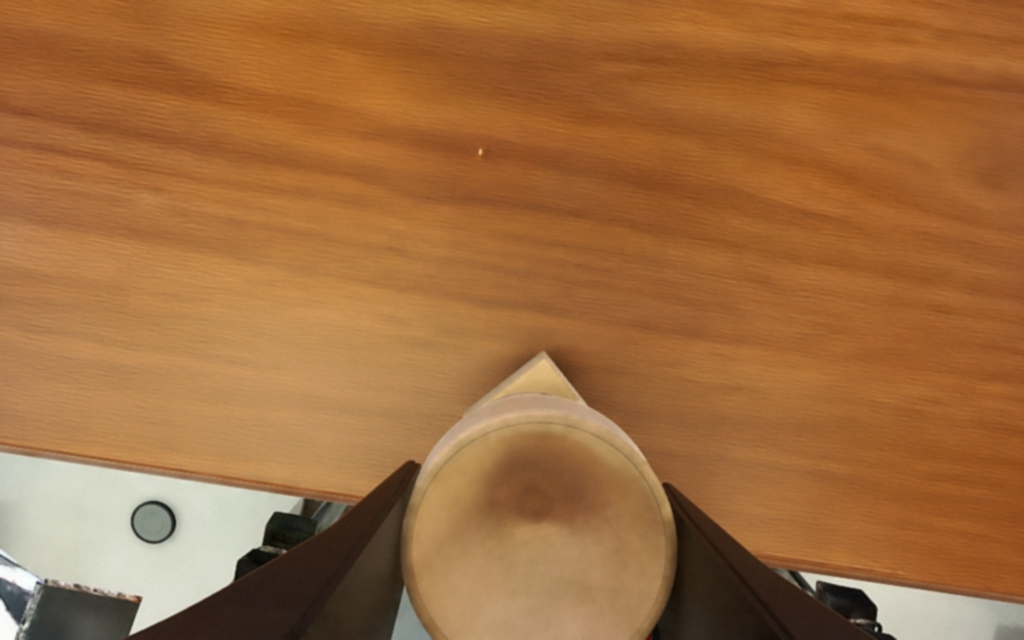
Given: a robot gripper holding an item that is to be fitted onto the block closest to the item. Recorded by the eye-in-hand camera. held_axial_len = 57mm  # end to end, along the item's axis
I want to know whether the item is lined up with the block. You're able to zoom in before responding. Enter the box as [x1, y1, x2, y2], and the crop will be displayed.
[350, 260, 730, 640]
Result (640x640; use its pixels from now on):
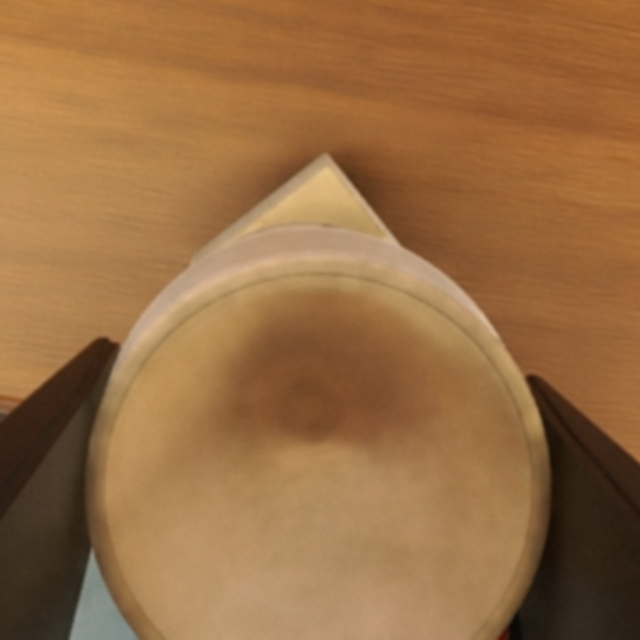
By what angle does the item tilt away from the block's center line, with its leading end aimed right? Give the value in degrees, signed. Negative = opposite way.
-1
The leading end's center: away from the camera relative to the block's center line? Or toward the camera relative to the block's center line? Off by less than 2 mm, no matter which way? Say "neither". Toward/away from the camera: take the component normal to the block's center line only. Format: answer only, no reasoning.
away
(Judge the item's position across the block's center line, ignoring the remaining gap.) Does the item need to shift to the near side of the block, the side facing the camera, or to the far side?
near
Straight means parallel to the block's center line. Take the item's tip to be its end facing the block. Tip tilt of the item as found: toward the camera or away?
As found, the tip is tilted 5° away from the camera.
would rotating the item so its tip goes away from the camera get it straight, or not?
no
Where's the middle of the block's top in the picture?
(311, 291)
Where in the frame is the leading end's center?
(303, 357)
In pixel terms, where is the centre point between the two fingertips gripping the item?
(305, 377)
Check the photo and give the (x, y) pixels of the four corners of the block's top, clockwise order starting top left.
(181, 277), (328, 162), (443, 306), (295, 418)
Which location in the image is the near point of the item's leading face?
(298, 220)
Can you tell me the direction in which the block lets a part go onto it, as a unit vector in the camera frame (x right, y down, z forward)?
[0.02, -0.09, 1.00]
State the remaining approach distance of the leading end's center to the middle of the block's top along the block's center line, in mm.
Unclear from nearly end-on: roughly 1 to 19 mm. A look from the side would settle it.
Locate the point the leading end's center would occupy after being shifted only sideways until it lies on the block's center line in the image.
(312, 303)
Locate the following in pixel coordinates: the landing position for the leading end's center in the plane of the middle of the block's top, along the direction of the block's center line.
(302, 343)
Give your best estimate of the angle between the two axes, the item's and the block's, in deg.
5
